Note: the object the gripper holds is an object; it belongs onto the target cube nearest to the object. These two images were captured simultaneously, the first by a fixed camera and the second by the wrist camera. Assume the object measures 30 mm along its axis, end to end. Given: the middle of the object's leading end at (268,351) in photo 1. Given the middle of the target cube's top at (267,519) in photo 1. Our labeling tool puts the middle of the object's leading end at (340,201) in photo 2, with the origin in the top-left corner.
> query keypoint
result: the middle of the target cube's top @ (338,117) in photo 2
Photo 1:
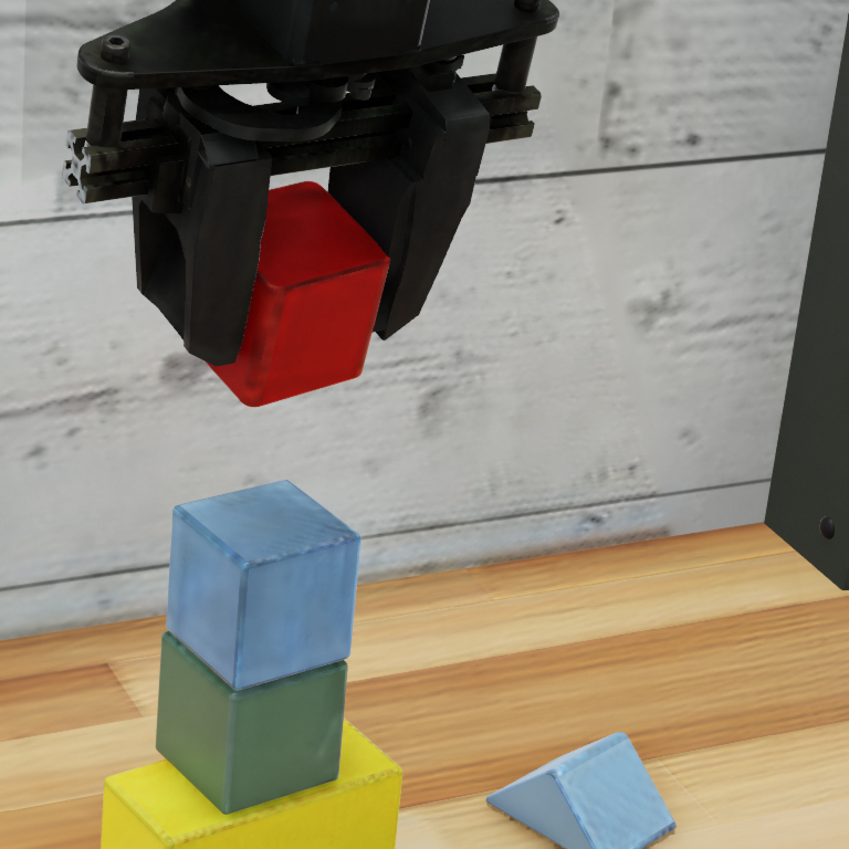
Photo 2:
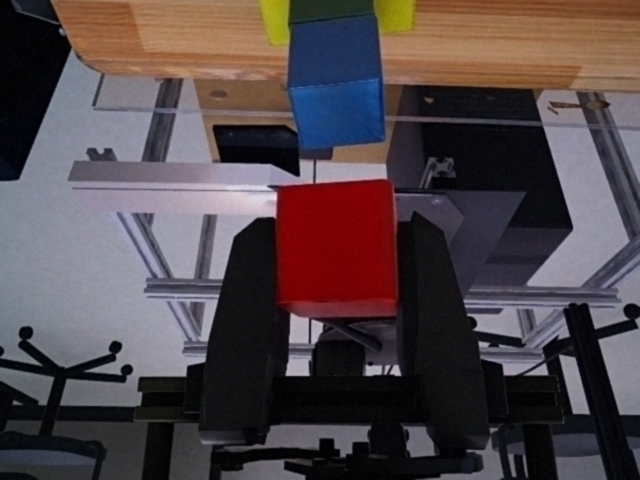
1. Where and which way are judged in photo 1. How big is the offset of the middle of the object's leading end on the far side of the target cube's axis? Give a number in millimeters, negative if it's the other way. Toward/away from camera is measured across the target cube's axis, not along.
4.3
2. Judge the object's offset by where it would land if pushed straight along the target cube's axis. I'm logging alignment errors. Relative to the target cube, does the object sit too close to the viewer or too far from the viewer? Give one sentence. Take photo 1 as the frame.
It sits too far from the viewer.
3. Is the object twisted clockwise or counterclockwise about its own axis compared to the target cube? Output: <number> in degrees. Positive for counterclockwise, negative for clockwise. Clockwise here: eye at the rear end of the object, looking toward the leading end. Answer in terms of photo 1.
3
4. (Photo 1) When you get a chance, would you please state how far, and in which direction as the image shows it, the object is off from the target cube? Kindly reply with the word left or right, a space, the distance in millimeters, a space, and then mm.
left 2.2 mm
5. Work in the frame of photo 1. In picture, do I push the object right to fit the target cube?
Yes
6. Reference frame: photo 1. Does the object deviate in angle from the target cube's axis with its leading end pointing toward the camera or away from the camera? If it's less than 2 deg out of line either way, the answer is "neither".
Away
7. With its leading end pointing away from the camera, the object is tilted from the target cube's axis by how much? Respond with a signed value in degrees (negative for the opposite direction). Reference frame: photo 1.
14
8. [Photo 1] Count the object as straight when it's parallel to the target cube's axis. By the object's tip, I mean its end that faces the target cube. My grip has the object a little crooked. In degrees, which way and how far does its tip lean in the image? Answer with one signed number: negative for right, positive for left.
7°
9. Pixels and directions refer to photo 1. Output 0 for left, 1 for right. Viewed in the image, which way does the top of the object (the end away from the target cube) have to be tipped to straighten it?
0
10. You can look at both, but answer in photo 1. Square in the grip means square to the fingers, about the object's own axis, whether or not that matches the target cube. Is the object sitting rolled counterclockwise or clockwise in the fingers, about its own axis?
Counterclockwise
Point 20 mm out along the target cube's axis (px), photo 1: (273,432)
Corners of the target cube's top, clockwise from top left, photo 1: (169,504), (288,475), (364,534), (244,565)
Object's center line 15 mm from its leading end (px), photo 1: (281,292)
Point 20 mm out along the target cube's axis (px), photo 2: (339,166)
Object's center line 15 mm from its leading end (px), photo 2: (341,254)
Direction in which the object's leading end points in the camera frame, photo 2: [0.00, -0.96, 0.27]
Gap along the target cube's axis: 36.1 mm
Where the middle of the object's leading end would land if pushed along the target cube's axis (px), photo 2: (339,106)
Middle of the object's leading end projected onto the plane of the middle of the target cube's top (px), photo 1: (257,508)
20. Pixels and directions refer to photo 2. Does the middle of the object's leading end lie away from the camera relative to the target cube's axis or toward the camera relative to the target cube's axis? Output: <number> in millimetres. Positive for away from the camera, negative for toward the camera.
-4.8
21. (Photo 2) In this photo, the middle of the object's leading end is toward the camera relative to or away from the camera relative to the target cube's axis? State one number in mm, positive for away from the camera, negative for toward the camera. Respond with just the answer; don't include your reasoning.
-4.8
